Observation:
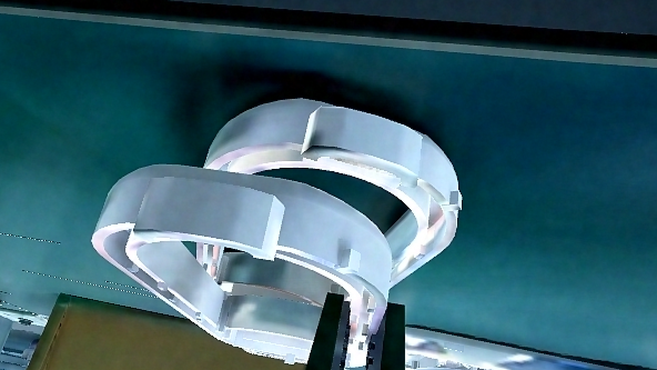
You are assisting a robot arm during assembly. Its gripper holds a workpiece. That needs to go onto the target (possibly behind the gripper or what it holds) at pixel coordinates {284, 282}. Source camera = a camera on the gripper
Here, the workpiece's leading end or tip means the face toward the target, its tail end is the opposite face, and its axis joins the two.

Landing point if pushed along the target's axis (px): (283, 271)
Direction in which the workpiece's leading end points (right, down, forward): [0.19, -0.92, 0.34]
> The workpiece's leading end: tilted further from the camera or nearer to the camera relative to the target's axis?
Nearer
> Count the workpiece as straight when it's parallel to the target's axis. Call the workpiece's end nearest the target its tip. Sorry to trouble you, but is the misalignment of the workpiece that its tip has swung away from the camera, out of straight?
No
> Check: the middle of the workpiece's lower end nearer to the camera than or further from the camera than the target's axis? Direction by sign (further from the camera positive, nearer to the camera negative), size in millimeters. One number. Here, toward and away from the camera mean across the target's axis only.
-11
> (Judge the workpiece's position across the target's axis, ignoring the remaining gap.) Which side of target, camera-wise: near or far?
Near.
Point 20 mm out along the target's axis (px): (272, 338)
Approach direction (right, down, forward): [0.19, -0.90, 0.40]
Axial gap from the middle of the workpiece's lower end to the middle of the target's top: 5 mm
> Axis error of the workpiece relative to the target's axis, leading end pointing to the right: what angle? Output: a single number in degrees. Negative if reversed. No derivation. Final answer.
0
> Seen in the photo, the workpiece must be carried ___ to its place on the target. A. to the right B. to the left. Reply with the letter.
A
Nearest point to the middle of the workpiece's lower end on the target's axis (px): (281, 297)
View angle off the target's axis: 72 degrees
